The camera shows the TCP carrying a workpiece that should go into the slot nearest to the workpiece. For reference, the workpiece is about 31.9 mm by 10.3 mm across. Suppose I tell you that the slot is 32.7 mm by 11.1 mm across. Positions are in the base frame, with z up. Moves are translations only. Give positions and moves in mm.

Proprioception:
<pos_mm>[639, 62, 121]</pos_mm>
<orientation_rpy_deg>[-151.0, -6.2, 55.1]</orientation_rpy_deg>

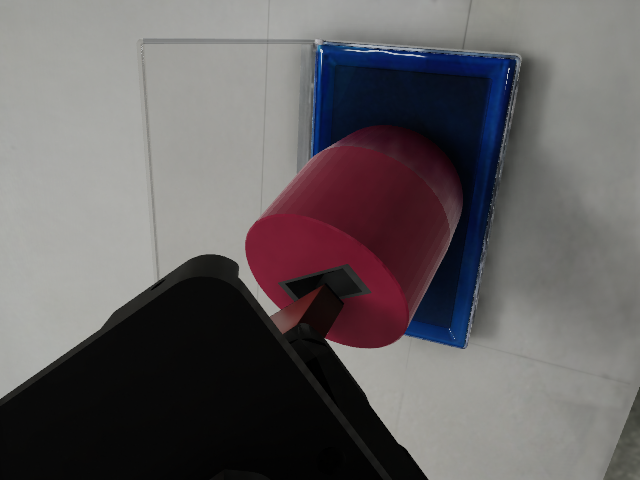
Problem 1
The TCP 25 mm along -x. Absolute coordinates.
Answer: [614, 62, 121]
